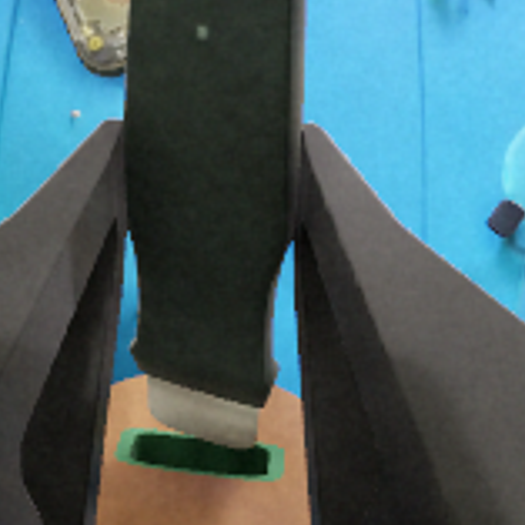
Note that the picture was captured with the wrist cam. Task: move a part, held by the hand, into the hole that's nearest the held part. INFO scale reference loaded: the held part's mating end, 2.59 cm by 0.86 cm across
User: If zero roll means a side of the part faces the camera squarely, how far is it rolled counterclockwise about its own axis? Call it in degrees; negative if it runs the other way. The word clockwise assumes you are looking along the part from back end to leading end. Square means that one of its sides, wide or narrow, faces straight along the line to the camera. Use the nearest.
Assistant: -20
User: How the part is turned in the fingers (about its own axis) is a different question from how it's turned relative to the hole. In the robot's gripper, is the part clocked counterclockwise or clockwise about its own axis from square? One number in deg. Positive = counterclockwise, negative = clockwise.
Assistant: -20
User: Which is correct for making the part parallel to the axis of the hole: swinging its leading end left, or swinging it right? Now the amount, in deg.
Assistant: 0°
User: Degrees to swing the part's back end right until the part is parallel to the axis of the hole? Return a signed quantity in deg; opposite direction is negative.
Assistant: 0
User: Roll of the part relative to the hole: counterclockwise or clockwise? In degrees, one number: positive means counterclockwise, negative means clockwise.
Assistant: -13
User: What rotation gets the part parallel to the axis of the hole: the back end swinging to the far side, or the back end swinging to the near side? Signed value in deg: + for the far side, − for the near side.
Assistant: 11
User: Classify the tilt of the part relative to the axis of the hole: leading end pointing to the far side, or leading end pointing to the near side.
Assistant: far side
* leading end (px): (200, 437)
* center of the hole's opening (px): (200, 454)
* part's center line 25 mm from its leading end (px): (204, 351)
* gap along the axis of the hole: 0.51 cm
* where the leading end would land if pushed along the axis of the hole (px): (199, 456)
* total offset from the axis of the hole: 0.06 cm
